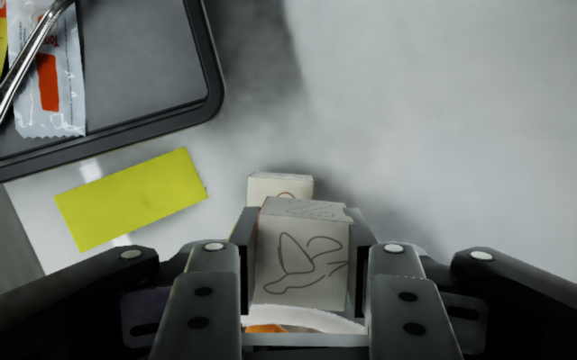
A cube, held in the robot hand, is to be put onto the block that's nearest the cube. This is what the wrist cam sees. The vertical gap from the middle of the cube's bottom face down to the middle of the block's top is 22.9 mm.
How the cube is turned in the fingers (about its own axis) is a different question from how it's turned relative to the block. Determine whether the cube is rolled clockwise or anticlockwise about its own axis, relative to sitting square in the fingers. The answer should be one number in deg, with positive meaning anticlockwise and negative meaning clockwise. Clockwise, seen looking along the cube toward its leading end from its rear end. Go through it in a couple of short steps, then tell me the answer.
Across its leading end, its midline runs from (264, 232) to (341, 240)
Square in the fingers, that would run from (263, 235) to (342, 236)
So it's rolled about 5° clockwise
So: -5

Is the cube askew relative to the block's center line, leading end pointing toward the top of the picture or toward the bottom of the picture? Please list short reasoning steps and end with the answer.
Leading end at (302, 236)
20 mm back along its center line: (302, 253)
If it were straight, that would be at (302, 250)
The difference has a component of 2.8 px toward the bottom of the picture
At about 2.88 px/mm, that's 2.8 / 2.88 = 1.0 mm
Its rear end leans asin(1.0 / 20) = 3° that way, so its leading end points toward the top of the picture
So: up

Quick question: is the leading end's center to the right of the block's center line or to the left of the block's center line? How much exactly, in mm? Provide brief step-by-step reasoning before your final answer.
Leading end at (302, 236), block at (278, 211)
Gap along the axis ≈ 22.9 mm
Pushed straight on, it lands at (302, 223)
Its miss has a component of 24.1 px to the right
Scale that way ≈ 2.22 px/mm
Offset = 24.1 / 2.22 = 10.9 mm
So: right, 10.9 mm

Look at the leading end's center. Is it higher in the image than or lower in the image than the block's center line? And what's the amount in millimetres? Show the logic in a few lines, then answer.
Leading end at (302, 236), block at (278, 211)
Gap along the axis ≈ 22.9 mm
Pushed straight on, it lands at (302, 223)
Its miss has a component of 12.5 px toward the bottom of the picture
Scale that way ≈ 2.19 px/mm
Offset = 12.5 / 2.19 = 5.7 mm
So: lower, 5.7 mm

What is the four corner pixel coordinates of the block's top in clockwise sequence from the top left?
(246, 175), (315, 180), (310, 246), (242, 241)

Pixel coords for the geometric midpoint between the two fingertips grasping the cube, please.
(302, 234)

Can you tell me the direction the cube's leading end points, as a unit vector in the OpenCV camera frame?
[0.04, -0.14, 0.99]

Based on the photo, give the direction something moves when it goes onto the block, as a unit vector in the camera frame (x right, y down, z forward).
[0.04, -0.10, 0.99]

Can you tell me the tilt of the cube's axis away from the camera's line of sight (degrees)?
17 deg
